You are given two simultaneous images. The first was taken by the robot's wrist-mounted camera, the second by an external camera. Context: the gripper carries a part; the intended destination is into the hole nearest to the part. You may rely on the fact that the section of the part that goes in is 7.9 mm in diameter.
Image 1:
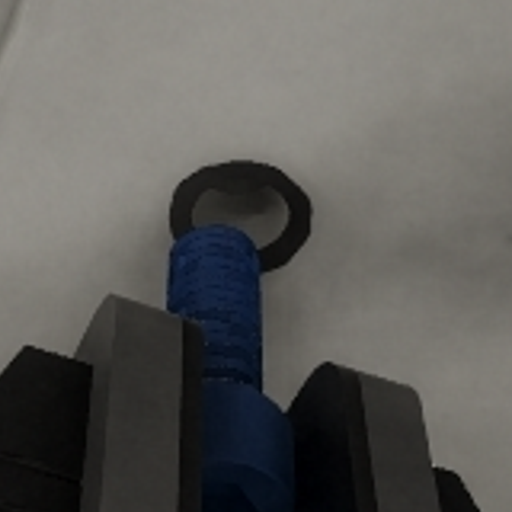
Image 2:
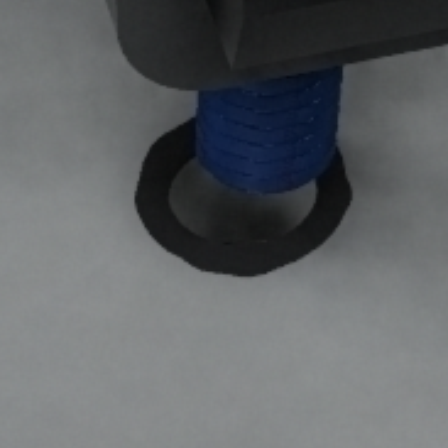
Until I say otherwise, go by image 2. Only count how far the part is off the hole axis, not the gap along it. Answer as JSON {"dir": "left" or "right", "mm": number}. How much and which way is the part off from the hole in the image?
{"dir": "right", "mm": 1.4}
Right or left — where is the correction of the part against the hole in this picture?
Left
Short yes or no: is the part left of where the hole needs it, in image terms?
No
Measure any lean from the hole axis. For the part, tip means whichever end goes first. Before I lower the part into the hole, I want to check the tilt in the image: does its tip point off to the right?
No
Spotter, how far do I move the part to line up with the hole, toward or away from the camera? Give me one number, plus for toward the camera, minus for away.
-2.0 mm
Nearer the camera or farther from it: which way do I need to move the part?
Farther from it.
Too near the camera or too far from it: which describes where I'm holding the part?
Too near the camera.
